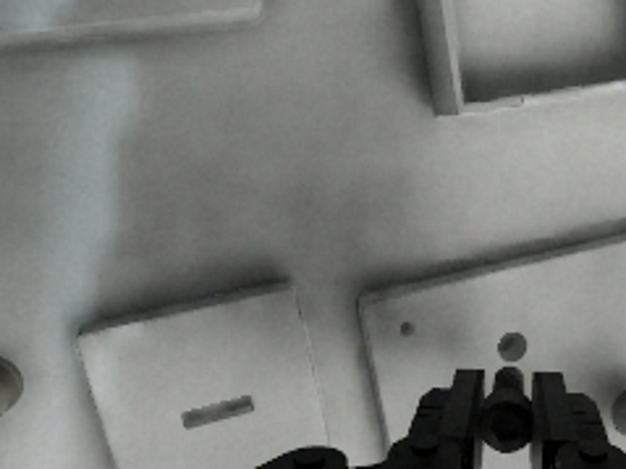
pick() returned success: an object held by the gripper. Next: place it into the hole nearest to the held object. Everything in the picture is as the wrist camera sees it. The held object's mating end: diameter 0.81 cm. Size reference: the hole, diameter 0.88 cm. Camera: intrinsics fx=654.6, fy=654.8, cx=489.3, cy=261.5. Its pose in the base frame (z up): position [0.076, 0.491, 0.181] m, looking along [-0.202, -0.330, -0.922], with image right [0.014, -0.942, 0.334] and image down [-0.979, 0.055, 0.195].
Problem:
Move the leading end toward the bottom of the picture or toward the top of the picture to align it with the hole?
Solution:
Up

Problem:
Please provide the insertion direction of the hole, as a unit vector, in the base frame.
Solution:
[0.00, 0.00, -1.00]

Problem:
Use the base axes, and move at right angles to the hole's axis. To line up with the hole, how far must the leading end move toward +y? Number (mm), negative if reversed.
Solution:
-5.9

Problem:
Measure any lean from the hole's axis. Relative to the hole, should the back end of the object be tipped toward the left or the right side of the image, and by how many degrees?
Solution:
Toward the right side, 22 degrees

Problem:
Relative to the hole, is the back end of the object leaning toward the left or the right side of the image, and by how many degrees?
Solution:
Toward the left side, 22 degrees

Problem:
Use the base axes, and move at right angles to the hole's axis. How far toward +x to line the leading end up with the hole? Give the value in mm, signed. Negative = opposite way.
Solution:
+4.4

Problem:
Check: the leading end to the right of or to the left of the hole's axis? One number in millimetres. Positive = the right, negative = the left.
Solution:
-6.0

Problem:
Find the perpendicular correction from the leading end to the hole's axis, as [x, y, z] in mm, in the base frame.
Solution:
[4.4, -5.9, 0.0]

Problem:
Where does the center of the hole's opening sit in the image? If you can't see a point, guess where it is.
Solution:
(512, 347)

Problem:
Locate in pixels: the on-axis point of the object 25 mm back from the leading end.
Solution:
(507, 421)

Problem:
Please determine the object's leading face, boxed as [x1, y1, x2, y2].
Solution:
[494, 365, 524, 394]

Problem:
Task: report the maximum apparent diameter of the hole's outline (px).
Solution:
31 px

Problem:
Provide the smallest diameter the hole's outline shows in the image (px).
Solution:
27 px

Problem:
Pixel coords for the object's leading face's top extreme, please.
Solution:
(509, 365)

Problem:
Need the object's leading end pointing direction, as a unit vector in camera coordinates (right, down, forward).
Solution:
[0.05, -0.20, 0.98]

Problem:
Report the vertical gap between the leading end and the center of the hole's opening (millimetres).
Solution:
12.9 mm

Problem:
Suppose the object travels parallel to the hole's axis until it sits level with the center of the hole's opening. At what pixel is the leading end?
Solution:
(493, 363)
